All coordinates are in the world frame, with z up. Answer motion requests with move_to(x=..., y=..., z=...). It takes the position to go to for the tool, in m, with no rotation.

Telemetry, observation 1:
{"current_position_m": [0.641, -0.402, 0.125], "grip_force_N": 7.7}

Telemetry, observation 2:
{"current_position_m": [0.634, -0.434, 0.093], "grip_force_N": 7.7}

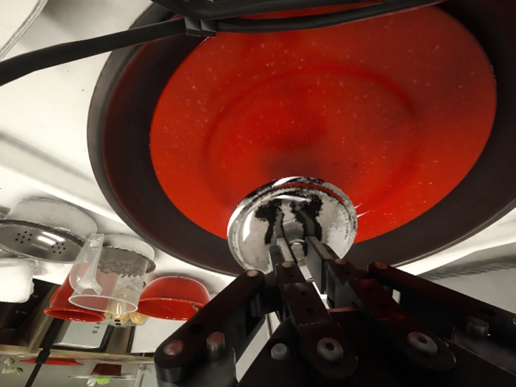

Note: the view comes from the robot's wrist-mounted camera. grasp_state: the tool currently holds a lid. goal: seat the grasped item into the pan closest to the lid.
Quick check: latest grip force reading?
7.7 N
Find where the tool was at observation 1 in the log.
[0.641, -0.402, 0.125]
